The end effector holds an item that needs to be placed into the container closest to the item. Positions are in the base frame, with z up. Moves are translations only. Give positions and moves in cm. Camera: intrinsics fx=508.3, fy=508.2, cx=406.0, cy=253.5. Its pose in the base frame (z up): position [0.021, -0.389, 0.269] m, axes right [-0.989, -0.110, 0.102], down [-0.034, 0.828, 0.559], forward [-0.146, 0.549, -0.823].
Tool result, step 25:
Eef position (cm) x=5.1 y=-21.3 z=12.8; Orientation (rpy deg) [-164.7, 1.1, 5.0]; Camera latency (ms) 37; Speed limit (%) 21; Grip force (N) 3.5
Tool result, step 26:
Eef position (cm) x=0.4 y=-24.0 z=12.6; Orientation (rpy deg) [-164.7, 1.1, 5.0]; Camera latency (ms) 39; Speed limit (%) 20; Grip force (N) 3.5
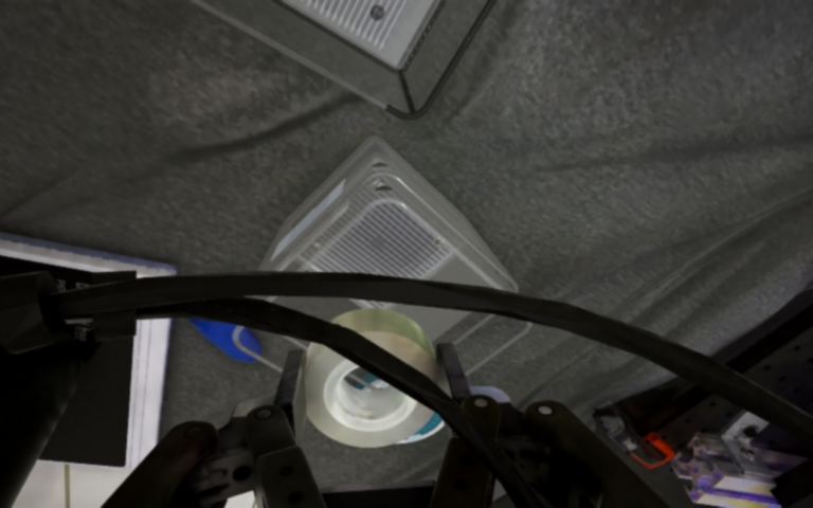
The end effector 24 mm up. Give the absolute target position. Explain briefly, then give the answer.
Now at x=0.4 y=-24.0 z=12.6
Move by x=0.0 y=0.0 z=2.4
x: 0.4 + 0.0 = 0.4
y: -24.0 + 0.0 = -24.0
z: 12.6 + 2.4 = 15.0
Answer: x=0.4 y=-24.0 z=15.0
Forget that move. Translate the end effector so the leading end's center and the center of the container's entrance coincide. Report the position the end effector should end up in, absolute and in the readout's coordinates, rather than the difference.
x=-0.4 y=-24.1 z=10.8
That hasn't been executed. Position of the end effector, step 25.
x=5.1 y=-21.3 z=12.8
